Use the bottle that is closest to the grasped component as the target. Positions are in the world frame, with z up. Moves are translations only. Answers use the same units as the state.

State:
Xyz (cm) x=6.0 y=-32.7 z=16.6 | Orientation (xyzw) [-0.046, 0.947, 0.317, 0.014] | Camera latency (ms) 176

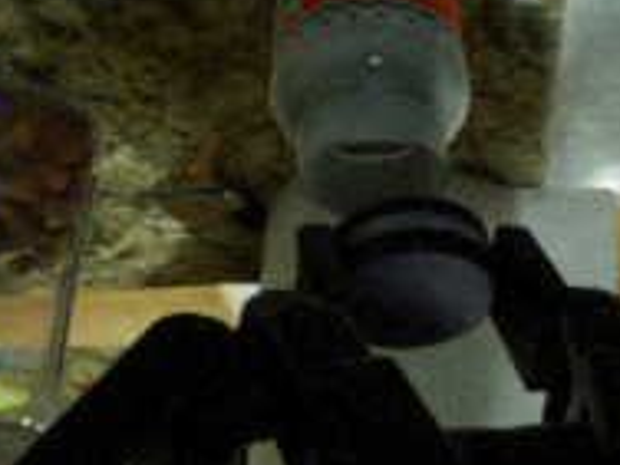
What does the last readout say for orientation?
[-0.046, 0.947, 0.317, 0.014]
